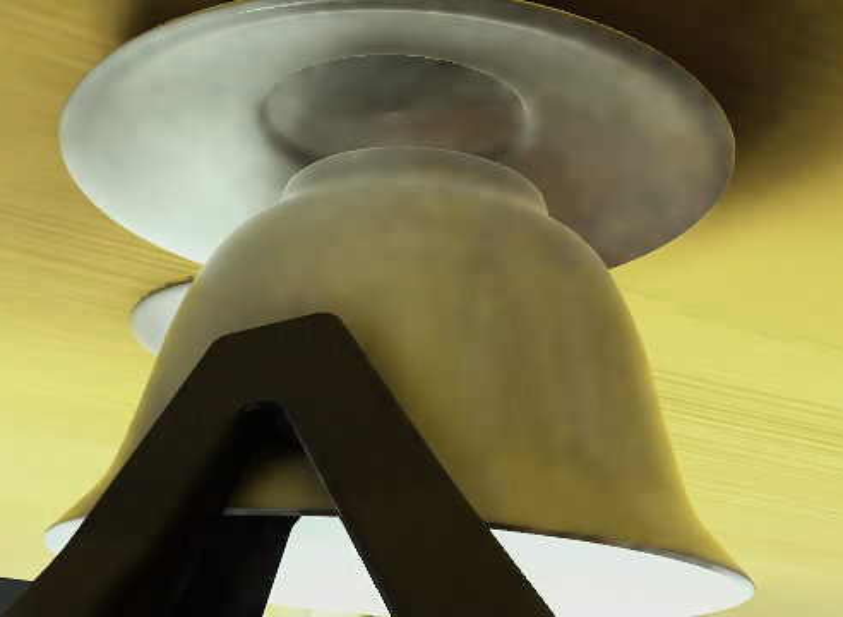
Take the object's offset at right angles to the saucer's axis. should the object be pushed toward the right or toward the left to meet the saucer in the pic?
toward the left
